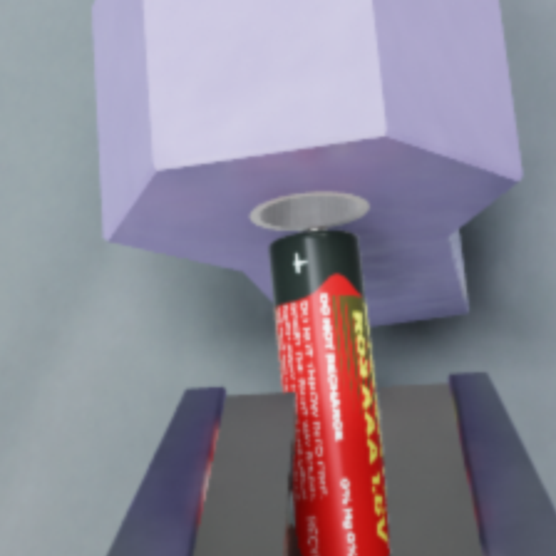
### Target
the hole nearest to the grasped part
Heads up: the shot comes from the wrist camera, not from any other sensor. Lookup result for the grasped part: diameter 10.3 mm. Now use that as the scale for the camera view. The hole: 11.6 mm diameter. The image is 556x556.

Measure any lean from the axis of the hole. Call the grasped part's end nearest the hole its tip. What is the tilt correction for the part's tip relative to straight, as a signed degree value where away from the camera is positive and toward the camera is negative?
+5°
